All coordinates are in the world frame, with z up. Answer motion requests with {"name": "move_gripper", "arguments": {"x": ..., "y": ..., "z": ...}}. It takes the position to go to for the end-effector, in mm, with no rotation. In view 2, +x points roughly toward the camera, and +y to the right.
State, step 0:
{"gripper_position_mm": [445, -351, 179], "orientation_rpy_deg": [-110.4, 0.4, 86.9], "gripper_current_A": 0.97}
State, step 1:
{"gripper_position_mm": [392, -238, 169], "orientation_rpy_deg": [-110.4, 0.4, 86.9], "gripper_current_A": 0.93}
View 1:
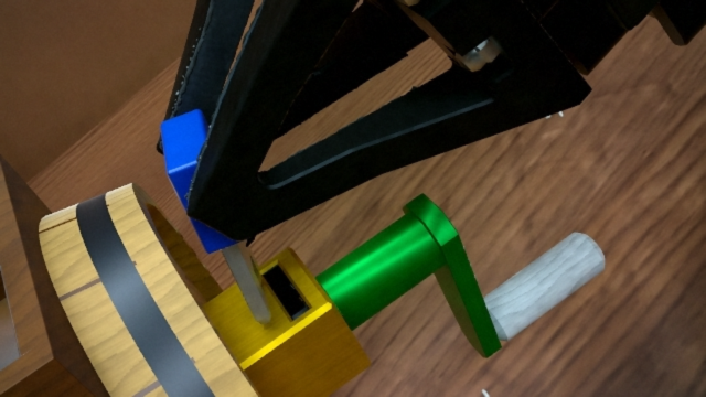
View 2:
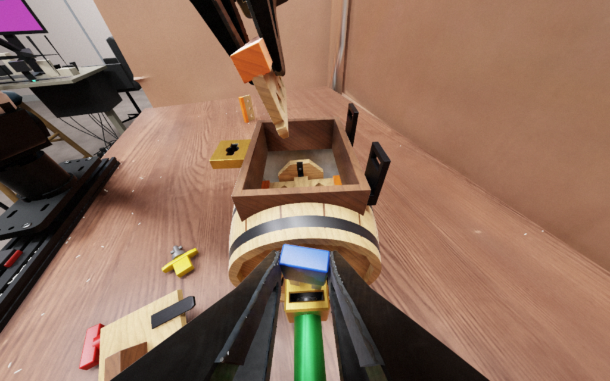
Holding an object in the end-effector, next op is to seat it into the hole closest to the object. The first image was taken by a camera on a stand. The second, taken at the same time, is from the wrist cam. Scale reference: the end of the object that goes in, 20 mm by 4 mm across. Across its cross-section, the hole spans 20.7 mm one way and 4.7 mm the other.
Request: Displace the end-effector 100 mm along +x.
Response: {"name": "move_gripper", "arguments": {"x": 492, "y": -238, "z": 169}}

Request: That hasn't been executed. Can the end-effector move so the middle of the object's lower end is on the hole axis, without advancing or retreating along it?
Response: {"name": "move_gripper", "arguments": {"x": 398, "y": -238, "z": 169}}

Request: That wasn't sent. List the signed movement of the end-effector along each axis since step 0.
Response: [-53, 113, -10]

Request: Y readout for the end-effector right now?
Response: -238 mm

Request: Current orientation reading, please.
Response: [-110.4, 0.4, 86.9]
